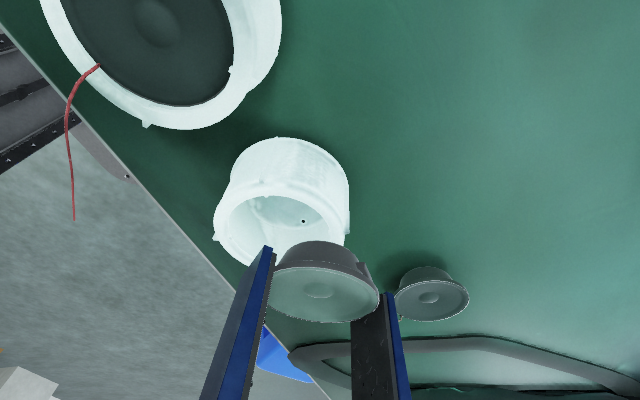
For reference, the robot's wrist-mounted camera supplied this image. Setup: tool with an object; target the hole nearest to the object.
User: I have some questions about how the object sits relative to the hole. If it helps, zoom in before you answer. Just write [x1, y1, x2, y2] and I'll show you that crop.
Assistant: [130, 110, 420, 400]
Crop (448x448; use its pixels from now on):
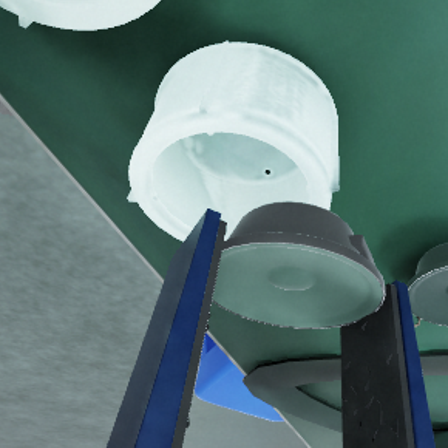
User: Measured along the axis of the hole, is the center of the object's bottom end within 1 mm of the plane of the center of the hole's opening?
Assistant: no
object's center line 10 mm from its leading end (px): (292, 260)
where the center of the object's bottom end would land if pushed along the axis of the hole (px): (297, 210)
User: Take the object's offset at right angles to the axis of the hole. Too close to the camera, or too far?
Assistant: Too far.
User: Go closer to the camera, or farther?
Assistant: Closer.
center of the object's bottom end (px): (296, 230)
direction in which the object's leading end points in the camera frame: [0.10, -0.72, 0.68]
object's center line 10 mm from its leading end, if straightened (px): (293, 257)
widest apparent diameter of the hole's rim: 162 px
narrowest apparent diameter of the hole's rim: 109 px
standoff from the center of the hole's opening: 0.78 cm
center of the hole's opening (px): (229, 195)
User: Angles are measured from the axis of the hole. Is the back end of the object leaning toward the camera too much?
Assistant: No
